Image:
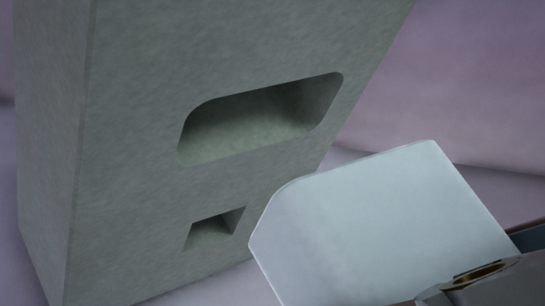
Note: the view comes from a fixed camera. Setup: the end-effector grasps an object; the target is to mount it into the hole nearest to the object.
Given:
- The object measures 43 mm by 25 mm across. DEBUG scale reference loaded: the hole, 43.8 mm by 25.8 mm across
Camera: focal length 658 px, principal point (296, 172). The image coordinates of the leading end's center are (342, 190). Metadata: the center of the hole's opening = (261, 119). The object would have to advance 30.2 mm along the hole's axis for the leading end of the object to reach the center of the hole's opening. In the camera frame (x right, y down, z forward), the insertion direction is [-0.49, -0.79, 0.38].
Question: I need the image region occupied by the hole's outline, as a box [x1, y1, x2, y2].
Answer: [169, 68, 350, 172]
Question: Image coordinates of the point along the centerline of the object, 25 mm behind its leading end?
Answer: (409, 290)
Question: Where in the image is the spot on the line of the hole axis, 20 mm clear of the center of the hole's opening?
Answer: (301, 185)
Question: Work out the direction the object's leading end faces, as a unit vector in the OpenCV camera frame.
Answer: [-0.50, -0.77, 0.39]
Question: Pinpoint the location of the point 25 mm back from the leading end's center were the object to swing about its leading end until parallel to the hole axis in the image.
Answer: (408, 292)
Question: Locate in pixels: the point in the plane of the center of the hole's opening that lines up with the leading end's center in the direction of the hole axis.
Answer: (273, 83)
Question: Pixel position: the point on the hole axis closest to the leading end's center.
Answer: (323, 221)
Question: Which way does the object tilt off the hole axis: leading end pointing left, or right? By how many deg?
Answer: Left, 1°
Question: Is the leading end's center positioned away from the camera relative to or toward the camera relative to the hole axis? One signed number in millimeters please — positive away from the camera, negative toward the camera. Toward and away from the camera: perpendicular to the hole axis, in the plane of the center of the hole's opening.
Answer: -11.7
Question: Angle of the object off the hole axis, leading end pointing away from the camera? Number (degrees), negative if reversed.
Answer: 1
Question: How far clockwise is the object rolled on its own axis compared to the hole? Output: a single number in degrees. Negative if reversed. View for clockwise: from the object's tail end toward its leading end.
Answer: 2
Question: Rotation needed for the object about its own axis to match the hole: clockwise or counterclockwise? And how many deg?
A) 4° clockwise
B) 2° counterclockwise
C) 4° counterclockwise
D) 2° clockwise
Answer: B
